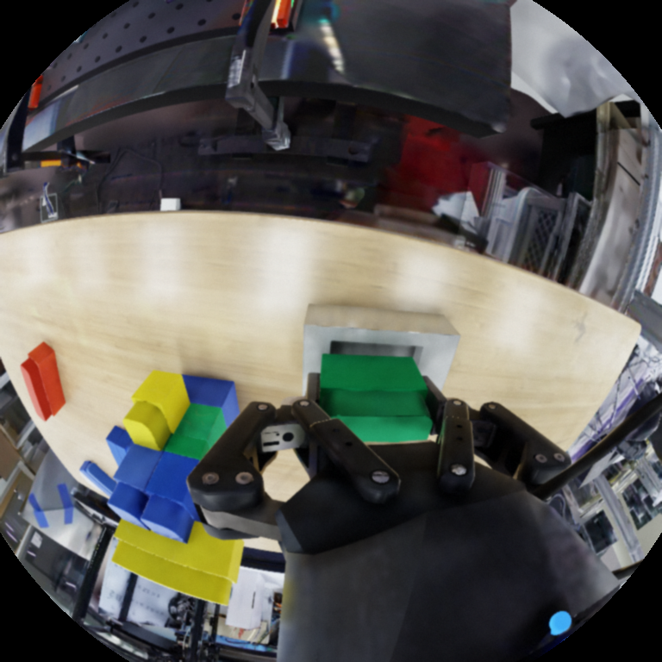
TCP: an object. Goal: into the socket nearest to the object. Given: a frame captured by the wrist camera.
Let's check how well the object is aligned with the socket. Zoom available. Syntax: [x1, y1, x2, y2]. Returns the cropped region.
[250, 270, 480, 500]
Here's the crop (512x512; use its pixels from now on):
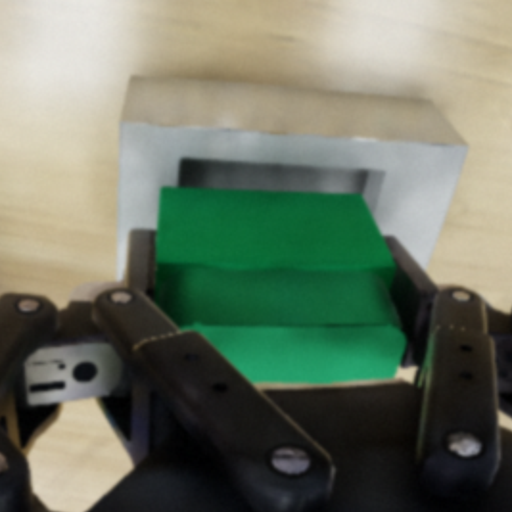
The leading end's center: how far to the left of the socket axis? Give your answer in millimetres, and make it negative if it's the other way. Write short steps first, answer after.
Leading end at (258, 233), socket at (278, 209)
Gap along the axis ≈ 6.9 mm
Pushed straight in, it lands at (256, 220)
Its miss has a component of 23.5 px to the left
Scale that way ≈ 3.09 px/mm
Offset = 23.5 / 3.09 = 7.6 mm
=> 7.6
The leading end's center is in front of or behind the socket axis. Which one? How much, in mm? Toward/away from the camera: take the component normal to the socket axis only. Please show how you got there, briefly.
Leading end at (258, 233), socket at (278, 209)
Gap along the axis ≈ 6.9 mm
Pushed straight in, it lands at (256, 220)
Its miss has a component of 5.7 px away from the viewer
Scale that way ≈ 2.5 px/mm
Offset = 5.7 / 2.5 = 2.3 mm
=> 2.3 mm behind
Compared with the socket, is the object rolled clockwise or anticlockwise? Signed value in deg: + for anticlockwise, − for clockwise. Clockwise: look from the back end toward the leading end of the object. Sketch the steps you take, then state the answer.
Across its leading end, its midline runs from (158, 229) to (353, 235)
Matched to the socket, that would run from (158, 227) to (353, 236)
So it's rolled about 1° anticlockwise
=> 1
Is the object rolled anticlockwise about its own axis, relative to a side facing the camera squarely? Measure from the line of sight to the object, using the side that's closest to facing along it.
No
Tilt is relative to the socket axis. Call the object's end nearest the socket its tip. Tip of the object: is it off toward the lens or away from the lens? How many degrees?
Away from the lens, 3°
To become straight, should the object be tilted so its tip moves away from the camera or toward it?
It should be tilted so its tip moves toward the camera.
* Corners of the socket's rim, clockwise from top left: (179, 157), (386, 170), (362, 254), (172, 246)
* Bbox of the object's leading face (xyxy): [157, 185, 362, 273]
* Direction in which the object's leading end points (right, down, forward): [0.01, -0.42, 0.91]
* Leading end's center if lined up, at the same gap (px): (280, 222)
